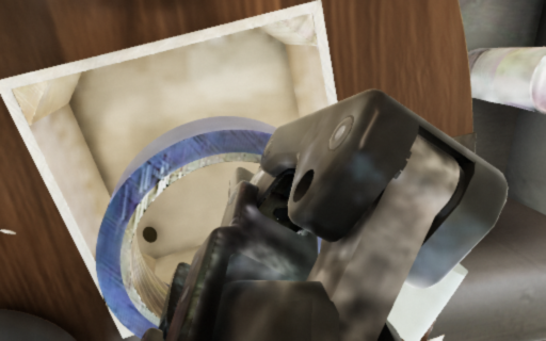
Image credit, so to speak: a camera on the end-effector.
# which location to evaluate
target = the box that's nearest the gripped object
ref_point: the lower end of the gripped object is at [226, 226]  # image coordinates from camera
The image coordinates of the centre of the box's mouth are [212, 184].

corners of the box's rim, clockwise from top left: [9, 88], [313, 12], [355, 252], [127, 329]
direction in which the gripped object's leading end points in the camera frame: [-0.24, -0.32, 0.92]
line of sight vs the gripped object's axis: 28.2 degrees
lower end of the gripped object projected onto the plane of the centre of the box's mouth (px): [223, 212]
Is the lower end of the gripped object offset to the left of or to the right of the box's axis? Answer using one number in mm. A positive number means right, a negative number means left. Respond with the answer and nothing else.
+2
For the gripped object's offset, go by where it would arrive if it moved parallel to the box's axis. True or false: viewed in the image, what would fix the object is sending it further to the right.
False
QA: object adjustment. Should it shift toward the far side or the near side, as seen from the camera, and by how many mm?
Near side, 15 mm
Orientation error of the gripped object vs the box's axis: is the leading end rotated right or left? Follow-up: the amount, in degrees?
left, 0.9 degrees
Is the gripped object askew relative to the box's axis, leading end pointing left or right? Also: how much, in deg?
left, 0.9 degrees
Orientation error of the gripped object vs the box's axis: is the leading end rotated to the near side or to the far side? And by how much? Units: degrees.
near side, 0.2 degrees
